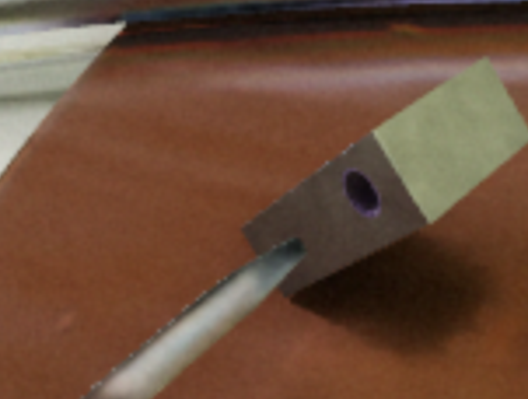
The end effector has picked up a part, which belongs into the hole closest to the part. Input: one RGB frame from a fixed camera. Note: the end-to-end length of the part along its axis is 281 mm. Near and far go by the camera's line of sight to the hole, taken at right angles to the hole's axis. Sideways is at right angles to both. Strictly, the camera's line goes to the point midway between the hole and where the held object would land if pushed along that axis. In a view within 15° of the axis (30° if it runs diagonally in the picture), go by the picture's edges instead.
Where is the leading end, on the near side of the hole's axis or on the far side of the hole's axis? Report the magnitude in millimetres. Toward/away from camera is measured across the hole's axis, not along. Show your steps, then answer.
Leading end at (299,245), hole at (361,193)
Gap along the axis ≈ 17.5 mm
Pushed straight in, it lands at (374,186)
Its miss has a component of 14.9 px to the near side
Scale that way ≈ 3.44 px/mm
Offset = 14.9 / 3.44 = 4.3 mm
Final answer: Near side, 4.3 mm
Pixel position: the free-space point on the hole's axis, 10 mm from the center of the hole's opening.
(320,226)
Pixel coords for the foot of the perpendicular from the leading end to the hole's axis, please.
(287,252)
